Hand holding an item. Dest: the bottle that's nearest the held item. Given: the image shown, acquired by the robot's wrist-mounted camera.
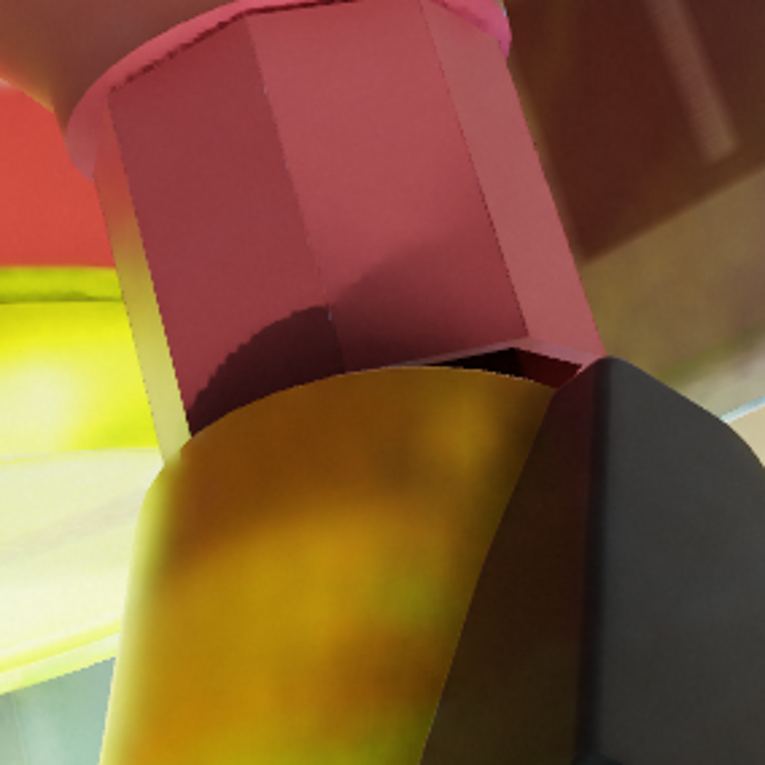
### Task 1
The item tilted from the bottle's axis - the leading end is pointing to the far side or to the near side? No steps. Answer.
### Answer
far side
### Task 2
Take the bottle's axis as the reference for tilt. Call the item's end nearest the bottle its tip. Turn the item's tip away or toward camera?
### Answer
toward
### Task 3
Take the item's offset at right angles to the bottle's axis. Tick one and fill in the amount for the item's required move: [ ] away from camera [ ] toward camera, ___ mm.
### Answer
Away from camera, 3.6 mm
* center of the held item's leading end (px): (426, 532)
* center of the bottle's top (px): (387, 427)
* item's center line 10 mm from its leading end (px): (424, 680)
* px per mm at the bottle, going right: 15.9
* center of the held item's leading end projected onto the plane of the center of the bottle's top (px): (391, 411)
